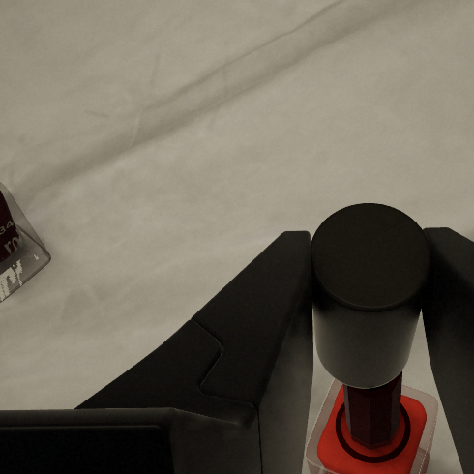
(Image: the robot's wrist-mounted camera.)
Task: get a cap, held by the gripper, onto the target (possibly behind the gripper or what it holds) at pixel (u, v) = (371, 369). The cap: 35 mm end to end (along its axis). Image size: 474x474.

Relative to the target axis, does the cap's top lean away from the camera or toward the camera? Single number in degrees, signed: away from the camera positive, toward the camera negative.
-7
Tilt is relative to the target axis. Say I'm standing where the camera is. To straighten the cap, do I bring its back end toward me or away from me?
Away
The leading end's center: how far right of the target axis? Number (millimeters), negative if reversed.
-1
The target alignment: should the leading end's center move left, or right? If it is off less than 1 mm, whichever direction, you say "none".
right
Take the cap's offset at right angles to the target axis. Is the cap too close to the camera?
Yes.
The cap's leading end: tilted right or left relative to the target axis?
left
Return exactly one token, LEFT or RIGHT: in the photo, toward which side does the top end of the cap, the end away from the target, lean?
RIGHT
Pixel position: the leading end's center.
[362, 342]
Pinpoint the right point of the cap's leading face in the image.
[410, 342]
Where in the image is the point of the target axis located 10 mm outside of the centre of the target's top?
[371, 347]
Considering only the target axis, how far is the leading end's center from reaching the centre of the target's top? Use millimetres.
24 mm
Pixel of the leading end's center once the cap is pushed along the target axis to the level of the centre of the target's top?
[364, 395]
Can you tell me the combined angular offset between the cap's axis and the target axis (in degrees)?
7°
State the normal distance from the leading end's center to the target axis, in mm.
6 mm
